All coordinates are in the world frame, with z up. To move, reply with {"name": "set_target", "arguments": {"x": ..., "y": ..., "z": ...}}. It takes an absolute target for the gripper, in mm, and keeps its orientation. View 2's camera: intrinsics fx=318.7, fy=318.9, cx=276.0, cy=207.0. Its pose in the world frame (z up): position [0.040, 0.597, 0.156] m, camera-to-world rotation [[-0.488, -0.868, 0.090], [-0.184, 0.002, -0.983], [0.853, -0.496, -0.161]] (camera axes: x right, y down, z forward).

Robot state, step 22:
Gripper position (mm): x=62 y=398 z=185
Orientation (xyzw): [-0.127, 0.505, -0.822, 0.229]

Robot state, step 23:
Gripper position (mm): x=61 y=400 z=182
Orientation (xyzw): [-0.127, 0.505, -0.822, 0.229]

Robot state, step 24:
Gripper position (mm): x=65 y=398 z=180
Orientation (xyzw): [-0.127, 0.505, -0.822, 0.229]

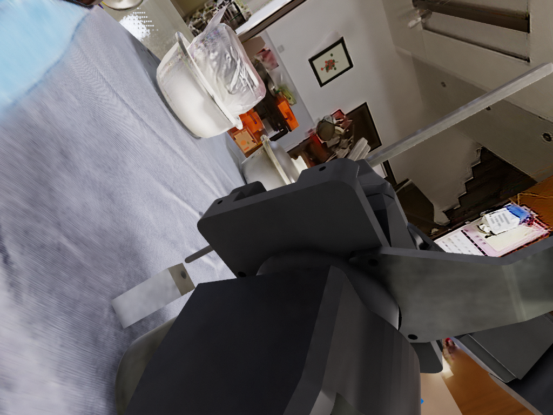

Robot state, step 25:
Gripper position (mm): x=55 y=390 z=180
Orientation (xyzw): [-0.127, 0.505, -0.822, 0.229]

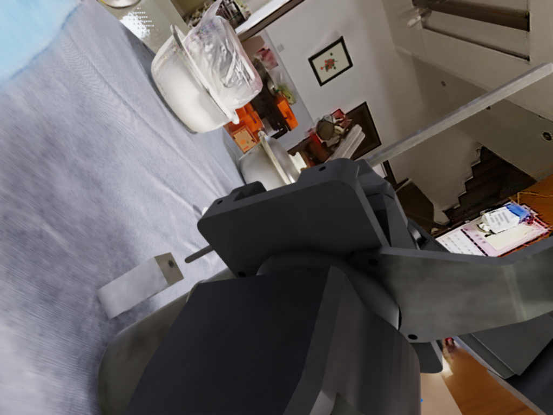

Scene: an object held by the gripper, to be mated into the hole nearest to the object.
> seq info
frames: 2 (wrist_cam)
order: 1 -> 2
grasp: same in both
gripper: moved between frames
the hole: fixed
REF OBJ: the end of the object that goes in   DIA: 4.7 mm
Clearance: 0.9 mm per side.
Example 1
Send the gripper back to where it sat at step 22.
{"name": "set_target", "arguments": {"x": 62, "y": 398, "z": 185}}
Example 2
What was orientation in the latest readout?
[-0.127, 0.505, -0.822, 0.229]
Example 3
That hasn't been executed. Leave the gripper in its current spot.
{"name": "set_target", "arguments": {"x": 55, "y": 390, "z": 180}}
